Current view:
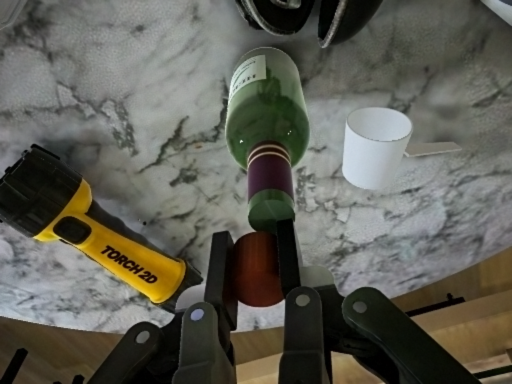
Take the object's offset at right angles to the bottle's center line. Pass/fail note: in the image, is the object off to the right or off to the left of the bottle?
Off to the left
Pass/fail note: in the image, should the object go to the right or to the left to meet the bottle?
To the right
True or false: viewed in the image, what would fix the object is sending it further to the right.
True
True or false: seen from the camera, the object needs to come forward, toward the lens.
True
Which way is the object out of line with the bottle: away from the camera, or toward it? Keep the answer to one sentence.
It is out of line away from the camera.
